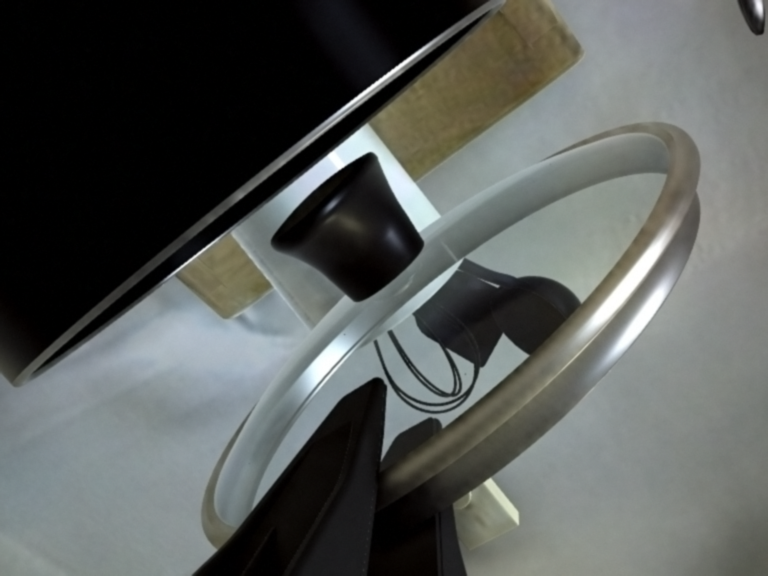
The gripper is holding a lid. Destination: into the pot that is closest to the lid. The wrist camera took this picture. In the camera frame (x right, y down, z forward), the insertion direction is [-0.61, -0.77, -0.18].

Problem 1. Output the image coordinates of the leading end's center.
(317, 187)
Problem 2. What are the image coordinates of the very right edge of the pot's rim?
(487, 18)
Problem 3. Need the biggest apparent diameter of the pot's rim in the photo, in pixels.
608
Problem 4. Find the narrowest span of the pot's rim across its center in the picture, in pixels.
22
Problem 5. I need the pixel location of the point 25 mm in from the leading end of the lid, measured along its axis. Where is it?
(373, 253)
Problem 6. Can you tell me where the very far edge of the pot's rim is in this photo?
(277, 193)
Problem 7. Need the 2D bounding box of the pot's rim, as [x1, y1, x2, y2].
[25, 3, 500, 382]
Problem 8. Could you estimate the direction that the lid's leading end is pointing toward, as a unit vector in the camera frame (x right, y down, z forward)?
[-0.64, -0.74, -0.19]
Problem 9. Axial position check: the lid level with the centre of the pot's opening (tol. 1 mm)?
No
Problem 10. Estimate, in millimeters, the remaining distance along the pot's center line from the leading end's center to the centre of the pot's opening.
7.2 mm
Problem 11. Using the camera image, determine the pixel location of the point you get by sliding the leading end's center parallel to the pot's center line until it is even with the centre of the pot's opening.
(301, 167)
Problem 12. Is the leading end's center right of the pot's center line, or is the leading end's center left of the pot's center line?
Right
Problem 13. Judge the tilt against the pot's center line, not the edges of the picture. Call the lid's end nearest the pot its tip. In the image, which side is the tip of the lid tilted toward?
Left
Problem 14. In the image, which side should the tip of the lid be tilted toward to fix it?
Right
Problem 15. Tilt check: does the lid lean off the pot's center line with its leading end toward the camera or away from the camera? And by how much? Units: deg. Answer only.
0.8 deg toward
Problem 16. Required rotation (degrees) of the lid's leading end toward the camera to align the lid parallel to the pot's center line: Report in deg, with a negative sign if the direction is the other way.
-0.8
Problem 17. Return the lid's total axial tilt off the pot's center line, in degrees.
2.2
